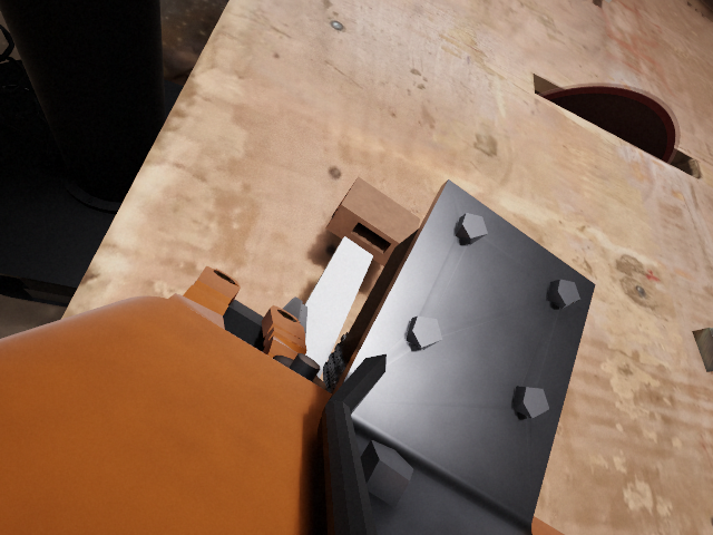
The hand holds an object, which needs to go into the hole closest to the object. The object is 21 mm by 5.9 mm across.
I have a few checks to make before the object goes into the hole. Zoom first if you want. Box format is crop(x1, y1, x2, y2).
crop(290, 180, 470, 360)
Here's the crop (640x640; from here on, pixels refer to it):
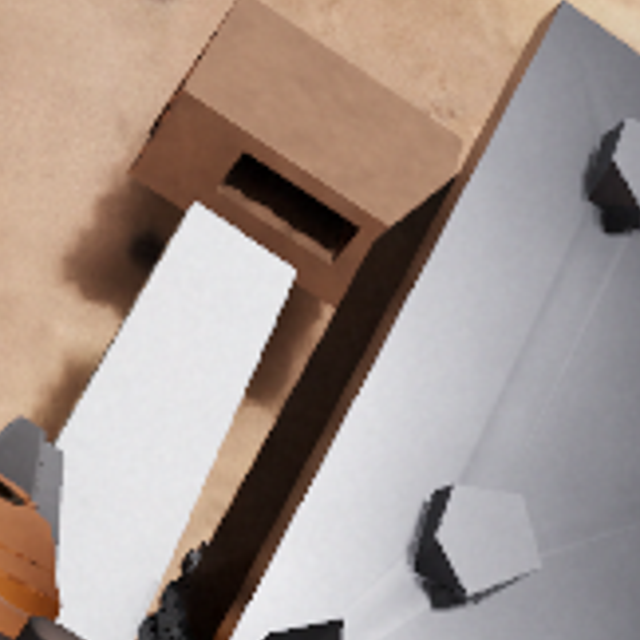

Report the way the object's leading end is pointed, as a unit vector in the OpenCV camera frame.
[0.28, -0.59, 0.76]

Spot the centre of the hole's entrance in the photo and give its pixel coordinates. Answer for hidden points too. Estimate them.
(288, 208)

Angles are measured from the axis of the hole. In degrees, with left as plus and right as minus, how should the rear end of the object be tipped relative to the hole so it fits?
-1.8°

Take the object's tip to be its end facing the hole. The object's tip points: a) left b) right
b

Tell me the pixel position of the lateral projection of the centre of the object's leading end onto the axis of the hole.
(269, 254)

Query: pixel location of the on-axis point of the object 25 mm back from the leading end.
(193, 335)

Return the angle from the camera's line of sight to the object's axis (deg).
38.2°

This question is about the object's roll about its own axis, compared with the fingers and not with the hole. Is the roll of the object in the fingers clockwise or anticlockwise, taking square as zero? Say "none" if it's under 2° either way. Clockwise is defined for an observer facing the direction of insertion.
none

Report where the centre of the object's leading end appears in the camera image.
(237, 247)

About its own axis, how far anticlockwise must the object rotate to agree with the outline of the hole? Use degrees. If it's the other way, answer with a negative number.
0.5

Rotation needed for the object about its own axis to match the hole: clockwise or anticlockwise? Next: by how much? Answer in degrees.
Anticlockwise, 0.5°

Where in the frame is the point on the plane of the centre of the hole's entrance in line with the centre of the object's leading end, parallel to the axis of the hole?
(257, 202)

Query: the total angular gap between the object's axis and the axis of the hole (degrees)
3.7°

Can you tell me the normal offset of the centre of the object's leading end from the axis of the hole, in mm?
6 mm
